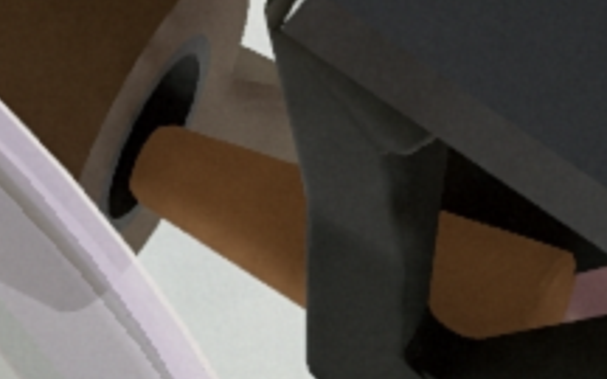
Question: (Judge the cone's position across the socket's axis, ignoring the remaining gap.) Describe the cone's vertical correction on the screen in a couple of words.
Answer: Move it up

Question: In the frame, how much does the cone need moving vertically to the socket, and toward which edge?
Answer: 2.2 mm, toward the top edge

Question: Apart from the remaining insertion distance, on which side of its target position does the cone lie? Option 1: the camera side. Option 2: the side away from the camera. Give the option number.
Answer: 1

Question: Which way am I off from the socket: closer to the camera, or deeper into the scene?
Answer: Closer to the camera.
